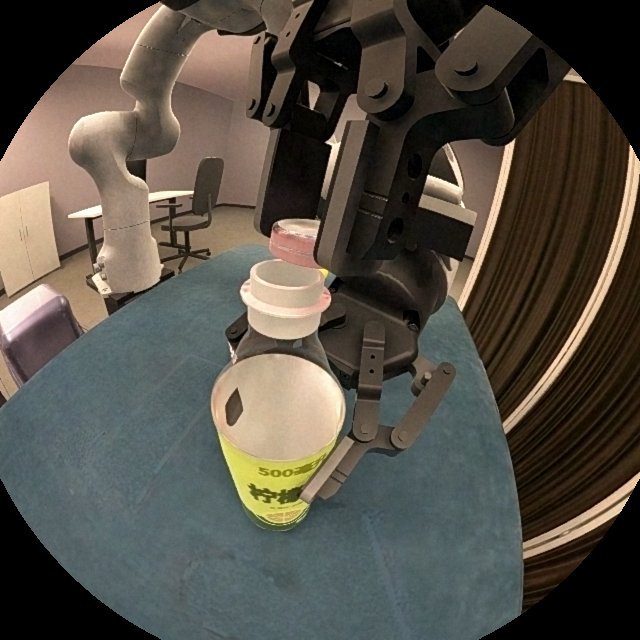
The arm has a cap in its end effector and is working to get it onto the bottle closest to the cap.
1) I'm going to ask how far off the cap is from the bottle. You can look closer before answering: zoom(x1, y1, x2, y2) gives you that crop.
zoom(240, 140, 450, 350)
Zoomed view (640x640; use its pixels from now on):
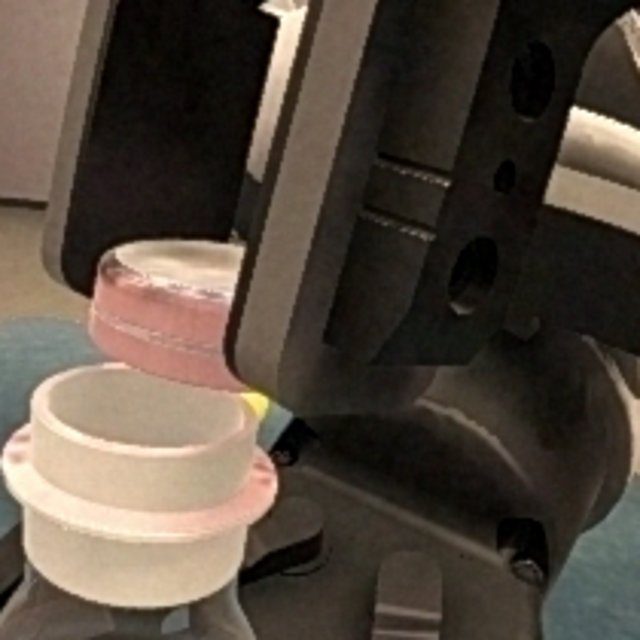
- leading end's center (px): x=223, y=343
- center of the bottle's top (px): x=145, y=401
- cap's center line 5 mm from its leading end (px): x=230, y=298
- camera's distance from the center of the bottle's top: 8.2 cm
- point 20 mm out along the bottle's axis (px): x=166, y=218
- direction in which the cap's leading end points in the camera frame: [-0.16, 0.82, 0.54]
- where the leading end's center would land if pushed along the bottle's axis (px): x=214, y=406
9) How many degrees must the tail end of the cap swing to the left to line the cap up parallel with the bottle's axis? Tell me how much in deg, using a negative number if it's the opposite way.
0.8
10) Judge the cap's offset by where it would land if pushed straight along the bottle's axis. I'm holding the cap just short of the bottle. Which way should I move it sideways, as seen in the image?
Left.
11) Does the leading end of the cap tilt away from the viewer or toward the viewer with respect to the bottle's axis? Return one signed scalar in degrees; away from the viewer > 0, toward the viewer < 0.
0.5
